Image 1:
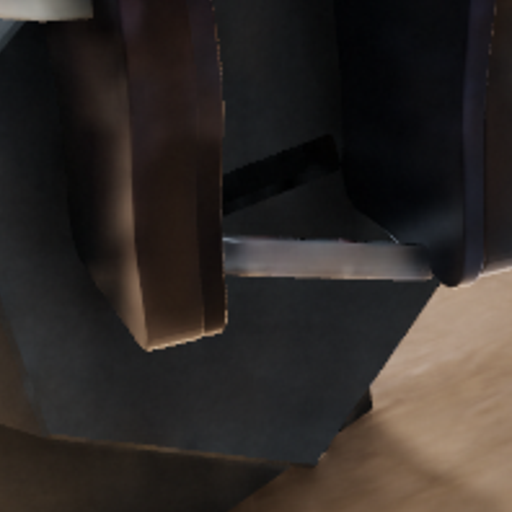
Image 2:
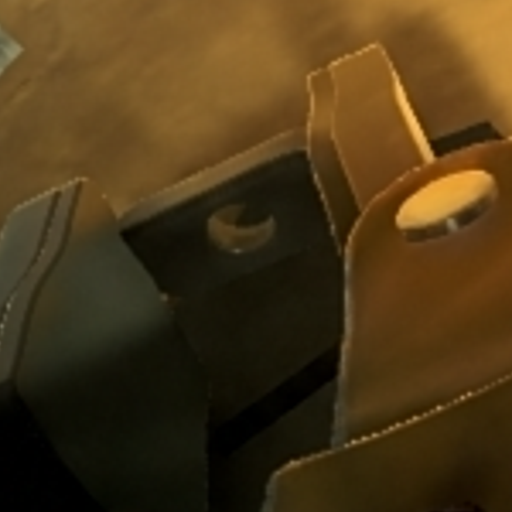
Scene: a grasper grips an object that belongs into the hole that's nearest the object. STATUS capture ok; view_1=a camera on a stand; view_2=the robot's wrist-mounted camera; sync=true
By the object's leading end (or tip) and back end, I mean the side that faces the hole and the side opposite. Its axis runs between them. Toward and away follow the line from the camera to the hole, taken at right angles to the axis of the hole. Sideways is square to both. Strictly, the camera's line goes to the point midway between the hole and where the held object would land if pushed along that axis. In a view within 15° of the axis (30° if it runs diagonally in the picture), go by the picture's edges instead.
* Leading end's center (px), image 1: (272, 253)
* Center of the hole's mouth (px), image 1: (230, 192)
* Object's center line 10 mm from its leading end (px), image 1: (337, 259)
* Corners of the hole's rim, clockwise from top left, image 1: (108, 218), (331, 132), (342, 168), (121, 257)
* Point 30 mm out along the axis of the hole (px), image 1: (426, 188)
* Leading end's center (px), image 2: (277, 251)
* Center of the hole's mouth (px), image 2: (328, 365)
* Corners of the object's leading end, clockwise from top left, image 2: (177, 282), (386, 190), (387, 215), (174, 307)
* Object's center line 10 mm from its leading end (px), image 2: (206, 178)
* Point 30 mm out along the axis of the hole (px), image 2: (107, 151)
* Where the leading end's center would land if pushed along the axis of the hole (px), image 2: (340, 314)
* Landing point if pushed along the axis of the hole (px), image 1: (217, 251)
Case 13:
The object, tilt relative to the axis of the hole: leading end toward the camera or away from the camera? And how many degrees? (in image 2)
Toward, 1.5°
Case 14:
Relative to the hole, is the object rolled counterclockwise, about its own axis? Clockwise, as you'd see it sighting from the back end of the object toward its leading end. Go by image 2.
No
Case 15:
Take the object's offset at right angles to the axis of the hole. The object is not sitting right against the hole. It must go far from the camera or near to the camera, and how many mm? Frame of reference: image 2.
Near to the camera, by 3.8 mm.
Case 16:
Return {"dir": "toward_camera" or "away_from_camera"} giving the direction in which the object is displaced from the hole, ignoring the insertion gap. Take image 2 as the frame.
{"dir": "away_from_camera"}
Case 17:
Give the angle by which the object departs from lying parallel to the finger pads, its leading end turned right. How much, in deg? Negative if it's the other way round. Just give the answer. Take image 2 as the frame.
9.6
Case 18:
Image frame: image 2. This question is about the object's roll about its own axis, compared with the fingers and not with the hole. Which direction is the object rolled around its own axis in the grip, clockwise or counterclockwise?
Clockwise
